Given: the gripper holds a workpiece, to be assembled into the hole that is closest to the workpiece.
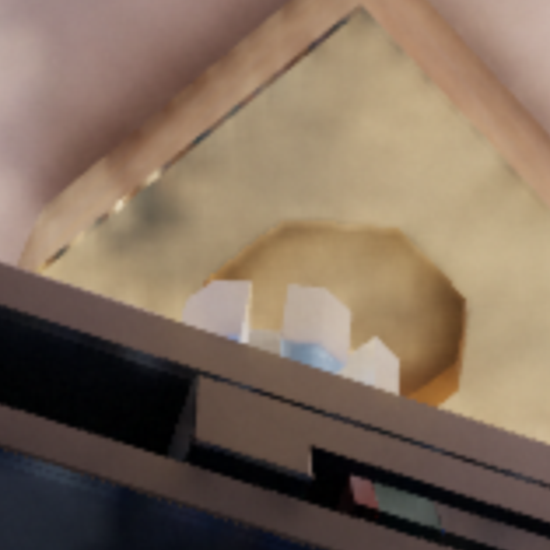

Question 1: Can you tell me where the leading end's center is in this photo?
[265, 391]
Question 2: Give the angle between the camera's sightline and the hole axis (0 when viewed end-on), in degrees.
33
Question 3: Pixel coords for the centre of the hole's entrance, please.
[332, 337]
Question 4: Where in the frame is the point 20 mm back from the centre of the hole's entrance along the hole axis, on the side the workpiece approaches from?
[323, 426]
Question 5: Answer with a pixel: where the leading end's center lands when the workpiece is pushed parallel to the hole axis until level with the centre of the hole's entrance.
[284, 280]
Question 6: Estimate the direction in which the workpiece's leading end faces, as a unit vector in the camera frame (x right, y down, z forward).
[0.07, -0.48, 0.88]
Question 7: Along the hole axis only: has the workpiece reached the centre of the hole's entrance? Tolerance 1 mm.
No
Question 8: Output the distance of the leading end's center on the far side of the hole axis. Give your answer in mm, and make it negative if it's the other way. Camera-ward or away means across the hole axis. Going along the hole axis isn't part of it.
-8
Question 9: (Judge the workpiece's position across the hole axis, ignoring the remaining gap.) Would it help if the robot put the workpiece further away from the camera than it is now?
Yes
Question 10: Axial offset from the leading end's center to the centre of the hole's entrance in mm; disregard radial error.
25 mm
